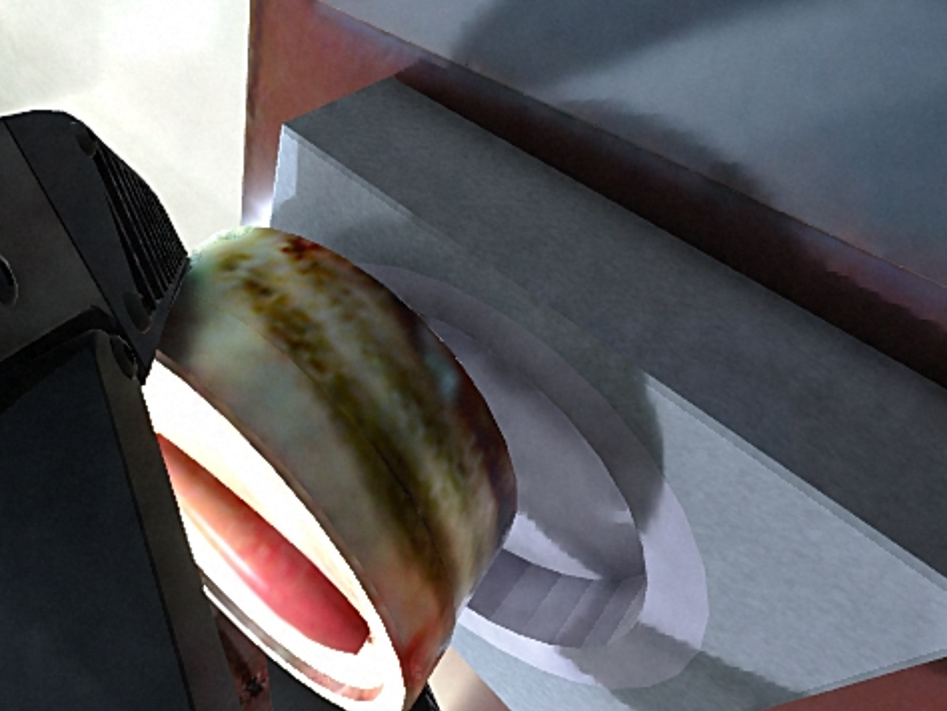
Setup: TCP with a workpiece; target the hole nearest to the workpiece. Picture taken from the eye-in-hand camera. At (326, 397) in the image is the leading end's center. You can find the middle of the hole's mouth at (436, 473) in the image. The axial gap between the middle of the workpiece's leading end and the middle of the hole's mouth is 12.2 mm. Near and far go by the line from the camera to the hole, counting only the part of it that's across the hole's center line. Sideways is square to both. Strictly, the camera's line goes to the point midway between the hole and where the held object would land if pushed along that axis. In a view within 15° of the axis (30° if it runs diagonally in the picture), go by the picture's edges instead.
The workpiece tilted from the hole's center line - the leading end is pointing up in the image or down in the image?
up
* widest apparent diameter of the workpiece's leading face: 421 px
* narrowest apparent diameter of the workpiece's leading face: 205 px
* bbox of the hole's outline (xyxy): [300, 301, 646, 647]
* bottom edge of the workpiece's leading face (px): (485, 553)
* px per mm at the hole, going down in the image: 5.4
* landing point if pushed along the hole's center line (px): (367, 365)
